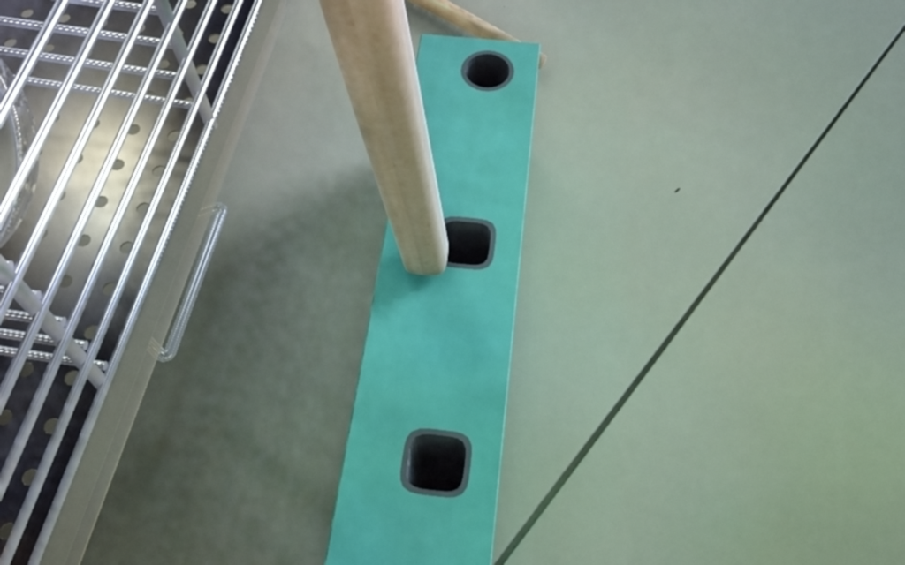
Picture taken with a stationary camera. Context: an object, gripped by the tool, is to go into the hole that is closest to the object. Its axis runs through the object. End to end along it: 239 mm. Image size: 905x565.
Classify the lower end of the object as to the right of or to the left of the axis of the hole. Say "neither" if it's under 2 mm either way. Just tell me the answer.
Left

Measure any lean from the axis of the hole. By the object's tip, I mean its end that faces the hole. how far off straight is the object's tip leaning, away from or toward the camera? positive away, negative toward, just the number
+9.3°

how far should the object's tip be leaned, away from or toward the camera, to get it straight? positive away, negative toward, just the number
-9.3°

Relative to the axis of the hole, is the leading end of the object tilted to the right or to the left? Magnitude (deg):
2.8° right

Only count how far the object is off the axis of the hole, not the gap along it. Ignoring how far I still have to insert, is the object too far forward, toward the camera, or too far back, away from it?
It's too far forward.
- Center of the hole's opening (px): (465, 242)
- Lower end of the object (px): (426, 255)
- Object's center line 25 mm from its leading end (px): (414, 205)
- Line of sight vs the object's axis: 20.9°
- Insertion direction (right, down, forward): [0.01, 0.47, 0.88]
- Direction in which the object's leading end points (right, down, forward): [0.05, 0.32, 0.95]
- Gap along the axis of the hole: 2.0 mm
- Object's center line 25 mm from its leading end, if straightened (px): (421, 184)
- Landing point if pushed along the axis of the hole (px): (426, 260)
